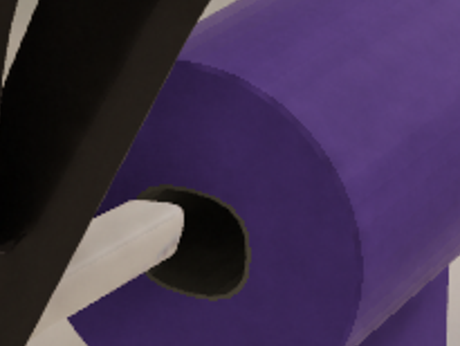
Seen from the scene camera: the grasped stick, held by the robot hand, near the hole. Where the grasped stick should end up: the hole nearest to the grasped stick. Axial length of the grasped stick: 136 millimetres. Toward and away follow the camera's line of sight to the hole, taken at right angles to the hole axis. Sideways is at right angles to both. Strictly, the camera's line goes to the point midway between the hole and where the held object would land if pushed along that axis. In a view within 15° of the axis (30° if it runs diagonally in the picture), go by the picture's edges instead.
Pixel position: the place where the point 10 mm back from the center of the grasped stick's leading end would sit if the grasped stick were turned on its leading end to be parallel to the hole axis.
[110, 258]
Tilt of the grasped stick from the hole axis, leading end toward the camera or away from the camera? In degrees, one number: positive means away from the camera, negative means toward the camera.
3
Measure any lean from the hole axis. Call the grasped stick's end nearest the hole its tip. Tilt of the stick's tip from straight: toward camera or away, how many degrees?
Away, 3°
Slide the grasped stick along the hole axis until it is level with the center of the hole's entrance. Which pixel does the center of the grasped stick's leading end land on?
[225, 180]
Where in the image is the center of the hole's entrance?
[189, 242]
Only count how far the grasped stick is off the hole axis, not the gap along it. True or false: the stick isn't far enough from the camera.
True
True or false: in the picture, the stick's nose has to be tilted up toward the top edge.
True
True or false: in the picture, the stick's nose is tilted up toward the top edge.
False
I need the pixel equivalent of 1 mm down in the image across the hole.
11.5
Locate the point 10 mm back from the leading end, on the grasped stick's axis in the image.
[110, 249]
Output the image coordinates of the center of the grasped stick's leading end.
[171, 217]
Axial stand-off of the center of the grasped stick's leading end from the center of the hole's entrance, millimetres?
9.7 mm
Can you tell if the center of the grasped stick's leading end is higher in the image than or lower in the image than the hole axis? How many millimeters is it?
2.6 mm higher
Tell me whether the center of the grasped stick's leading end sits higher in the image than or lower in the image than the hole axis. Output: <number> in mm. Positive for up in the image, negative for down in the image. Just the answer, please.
2.6
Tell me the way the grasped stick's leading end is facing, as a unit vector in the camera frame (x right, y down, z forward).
[0.42, -0.25, 0.87]
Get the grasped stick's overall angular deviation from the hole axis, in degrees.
5
